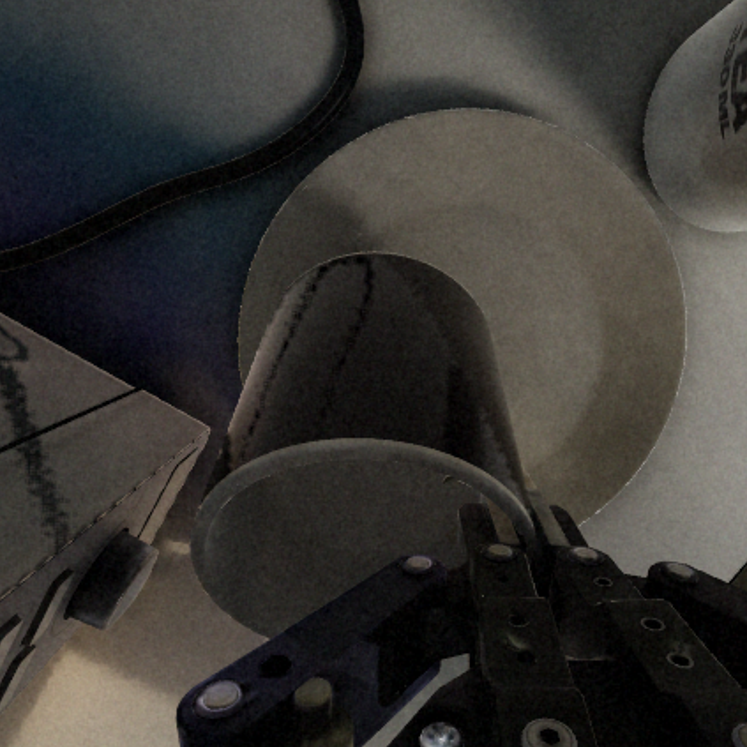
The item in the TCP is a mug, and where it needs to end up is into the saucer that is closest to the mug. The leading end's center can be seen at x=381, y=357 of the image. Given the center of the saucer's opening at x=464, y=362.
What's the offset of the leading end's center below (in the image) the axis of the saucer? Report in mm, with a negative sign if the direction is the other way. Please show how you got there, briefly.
Leading end at x=381, y=357, saucer at x=464, y=362
Gap along the axis ≈ 19.0 mm
Pushed straight in, it lands at x=382, y=351
Its miss has a component of 11.4 px up in the image
Scale that way ≈ 2.39 px/mm
Offset = 11.4 / 2.39 = 4.8 mm
So: -4.8
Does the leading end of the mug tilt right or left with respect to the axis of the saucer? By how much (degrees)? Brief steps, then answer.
Leading end at x=381, y=357
50 mm back along its center line: x=375, y=442
If it were straight, that would be at x=376, y=380
The difference has a component of 2.7 px left
At about 3.21 px/mm, that's 2.7 / 3.21 = 0.8 mm
Its rear end leans asin(0.8 / 50) = 1° that way, so its leading end points right
So: right, 1°
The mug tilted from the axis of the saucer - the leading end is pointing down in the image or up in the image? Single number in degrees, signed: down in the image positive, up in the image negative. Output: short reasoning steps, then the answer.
Leading end at x=381, y=357
50 mm back along its center line: x=375, y=442
If it were straight, that would be at x=376, y=380
The difference has a component of 65.3 px down in the image
At about 3.13 px/mm, that's 65.3 / 3.13 = 20.9 mm
Its rear end leans asin(20.9 / 50) = 25° that way, so its leading end points up in the image
So: -25
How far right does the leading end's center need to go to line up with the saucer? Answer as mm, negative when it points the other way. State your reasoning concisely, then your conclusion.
Leading end at x=381, y=357, saucer at x=464, y=362
Gap along the axis ≈ 19.0 mm
Pushed straight in, it lands at x=382, y=351
Its miss has a component of 82.0 px left
Scale that way ≈ 2.38 px/mm
Offset = 82.0 / 2.38 = 34.5 mm
So: 34.5
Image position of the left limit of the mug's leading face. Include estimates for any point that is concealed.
x=269, y=356
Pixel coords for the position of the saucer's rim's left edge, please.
x=244, y=363
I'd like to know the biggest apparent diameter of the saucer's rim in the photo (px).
446 px
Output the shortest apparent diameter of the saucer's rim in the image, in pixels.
430 px
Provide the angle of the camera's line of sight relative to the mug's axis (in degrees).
33°
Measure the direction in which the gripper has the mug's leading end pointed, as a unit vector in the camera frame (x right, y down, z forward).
[-0.01, -0.67, 0.74]
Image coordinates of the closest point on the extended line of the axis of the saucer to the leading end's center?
x=469, y=369
